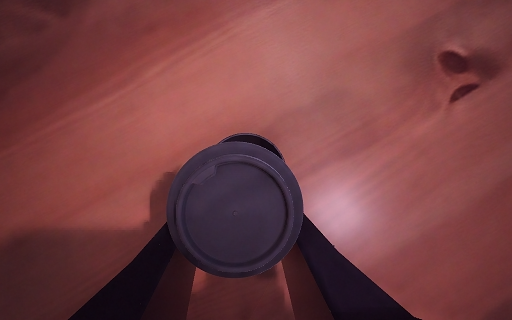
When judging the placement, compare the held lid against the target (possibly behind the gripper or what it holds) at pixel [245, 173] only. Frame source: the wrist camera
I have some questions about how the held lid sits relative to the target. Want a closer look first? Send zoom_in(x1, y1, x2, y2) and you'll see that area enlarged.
zoom_in(120, 10, 430, 320)
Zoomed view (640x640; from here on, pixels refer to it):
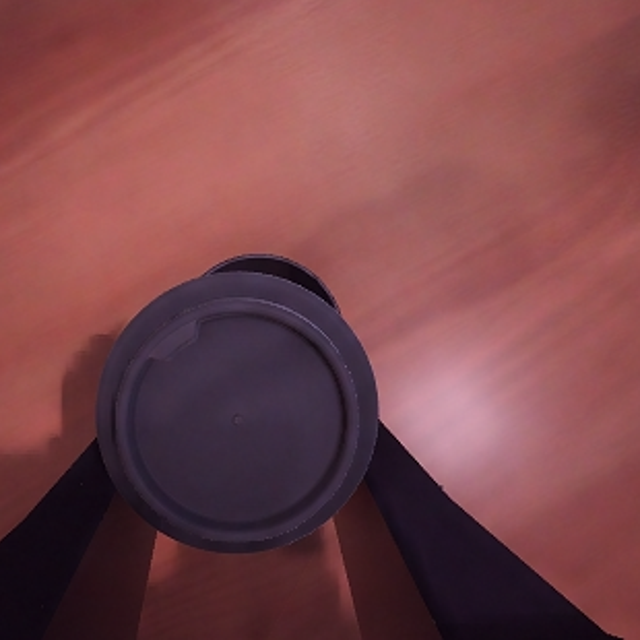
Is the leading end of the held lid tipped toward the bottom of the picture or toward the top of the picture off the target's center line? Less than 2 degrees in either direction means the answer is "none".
up
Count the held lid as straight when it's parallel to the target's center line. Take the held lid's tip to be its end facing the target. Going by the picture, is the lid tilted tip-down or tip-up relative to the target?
tip-up
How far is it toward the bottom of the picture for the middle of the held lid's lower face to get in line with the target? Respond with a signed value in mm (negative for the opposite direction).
-13
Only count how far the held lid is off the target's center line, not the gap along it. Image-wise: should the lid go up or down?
Up
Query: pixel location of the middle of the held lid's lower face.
(239,410)
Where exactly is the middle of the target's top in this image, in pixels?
(259,337)
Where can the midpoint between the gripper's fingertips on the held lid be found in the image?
(243,398)
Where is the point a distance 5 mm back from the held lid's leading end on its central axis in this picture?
(238,417)
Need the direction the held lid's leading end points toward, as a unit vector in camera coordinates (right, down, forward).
[-0.05, -0.04, 1.00]
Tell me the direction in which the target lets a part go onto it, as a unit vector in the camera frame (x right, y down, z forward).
[-0.05, 0.15, 0.99]
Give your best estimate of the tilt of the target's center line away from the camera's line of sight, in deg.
6
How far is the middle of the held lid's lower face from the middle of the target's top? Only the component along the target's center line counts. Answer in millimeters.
Hard to tell from nearly end-on: about 22 to 34 mm. A side view would help.
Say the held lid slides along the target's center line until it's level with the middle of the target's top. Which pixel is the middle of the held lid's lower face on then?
(241,409)
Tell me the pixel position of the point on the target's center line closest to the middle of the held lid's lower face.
(262,314)
